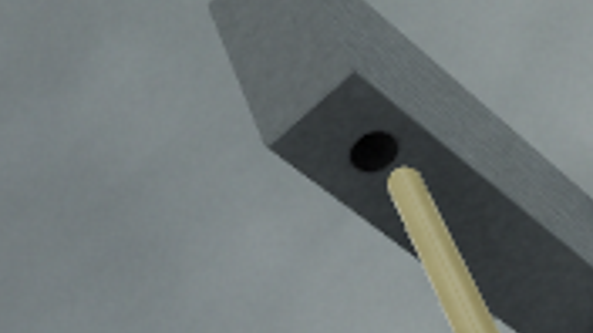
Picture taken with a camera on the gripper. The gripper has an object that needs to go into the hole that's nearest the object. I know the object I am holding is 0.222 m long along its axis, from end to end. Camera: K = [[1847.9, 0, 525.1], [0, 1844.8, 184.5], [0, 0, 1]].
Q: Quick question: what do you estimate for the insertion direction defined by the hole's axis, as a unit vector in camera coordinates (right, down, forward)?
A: [-0.34, -0.61, 0.72]
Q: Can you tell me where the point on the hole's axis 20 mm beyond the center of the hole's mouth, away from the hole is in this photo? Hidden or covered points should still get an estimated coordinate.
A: (423, 254)
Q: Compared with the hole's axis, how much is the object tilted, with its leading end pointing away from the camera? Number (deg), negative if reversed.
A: -6
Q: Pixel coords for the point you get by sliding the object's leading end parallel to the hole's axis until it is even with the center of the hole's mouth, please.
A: (371, 115)
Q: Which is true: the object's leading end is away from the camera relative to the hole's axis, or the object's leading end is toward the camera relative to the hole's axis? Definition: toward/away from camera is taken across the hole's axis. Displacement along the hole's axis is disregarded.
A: Toward
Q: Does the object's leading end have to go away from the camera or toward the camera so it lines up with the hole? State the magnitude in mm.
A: Away, 5.6 mm
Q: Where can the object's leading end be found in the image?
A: (400, 175)
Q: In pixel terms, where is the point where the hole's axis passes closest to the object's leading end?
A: (403, 212)
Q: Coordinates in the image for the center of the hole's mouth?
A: (374, 152)
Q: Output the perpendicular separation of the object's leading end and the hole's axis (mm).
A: 5.9 mm
